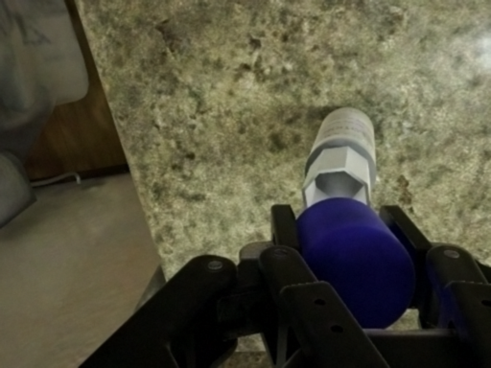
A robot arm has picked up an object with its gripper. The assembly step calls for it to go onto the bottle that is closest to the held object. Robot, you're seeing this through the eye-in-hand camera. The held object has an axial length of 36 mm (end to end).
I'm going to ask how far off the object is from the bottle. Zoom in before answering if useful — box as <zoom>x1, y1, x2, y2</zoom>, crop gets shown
<zoom>240, 120, 440, 320</zoom>
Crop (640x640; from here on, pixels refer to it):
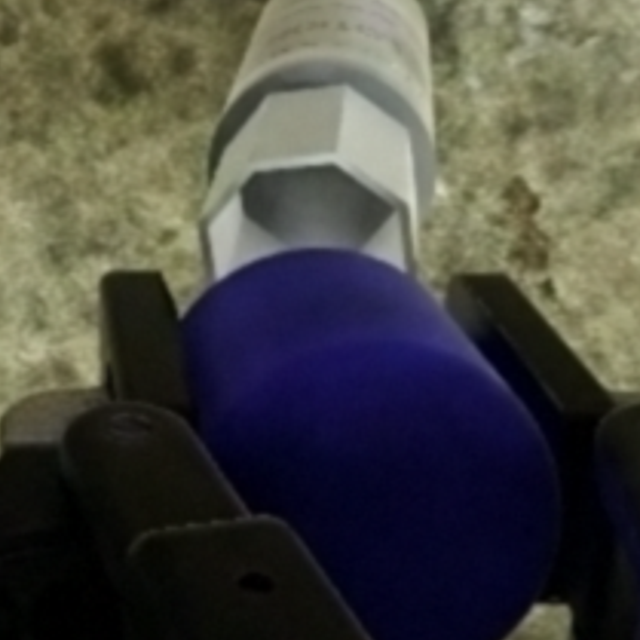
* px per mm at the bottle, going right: 7.5
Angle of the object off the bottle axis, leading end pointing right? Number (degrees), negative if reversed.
-13
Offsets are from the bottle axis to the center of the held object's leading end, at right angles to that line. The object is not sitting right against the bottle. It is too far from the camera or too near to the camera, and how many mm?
Too far from the camera, by 3.6 mm.
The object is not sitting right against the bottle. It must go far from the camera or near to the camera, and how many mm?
Near to the camera, by 3.6 mm.
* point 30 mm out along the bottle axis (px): (290,353)
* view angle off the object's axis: 25°
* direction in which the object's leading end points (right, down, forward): [0.01, -0.25, 0.97]
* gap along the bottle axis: 33.2 mm
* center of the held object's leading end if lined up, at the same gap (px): (288,366)
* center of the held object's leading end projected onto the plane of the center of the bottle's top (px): (324,282)
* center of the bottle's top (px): (305,255)
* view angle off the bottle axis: 23°
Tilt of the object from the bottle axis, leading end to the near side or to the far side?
far side
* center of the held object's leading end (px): (311,397)
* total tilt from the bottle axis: 15°
